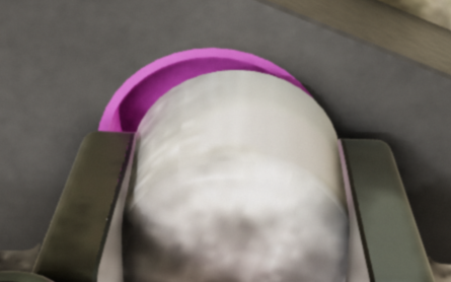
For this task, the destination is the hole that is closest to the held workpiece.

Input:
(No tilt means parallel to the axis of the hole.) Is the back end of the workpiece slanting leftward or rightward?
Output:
It slants rightward.
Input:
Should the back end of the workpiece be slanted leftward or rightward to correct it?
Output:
It should be slanted leftward.
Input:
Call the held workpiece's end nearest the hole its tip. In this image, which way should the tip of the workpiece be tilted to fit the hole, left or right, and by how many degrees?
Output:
Right, 1.5 degrees
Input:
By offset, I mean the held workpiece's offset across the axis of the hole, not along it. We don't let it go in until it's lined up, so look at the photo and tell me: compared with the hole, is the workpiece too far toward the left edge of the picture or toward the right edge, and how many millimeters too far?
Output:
Toward the right edge, 3.2 mm
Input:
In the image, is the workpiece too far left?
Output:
No
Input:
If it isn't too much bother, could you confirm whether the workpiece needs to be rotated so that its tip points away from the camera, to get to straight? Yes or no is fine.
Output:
Yes
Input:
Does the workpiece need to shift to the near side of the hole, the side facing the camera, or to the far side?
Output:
far
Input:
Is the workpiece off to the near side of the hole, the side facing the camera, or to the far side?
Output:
near
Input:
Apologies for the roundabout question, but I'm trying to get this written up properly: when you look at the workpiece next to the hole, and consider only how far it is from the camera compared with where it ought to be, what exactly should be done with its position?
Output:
Move it farther from the camera
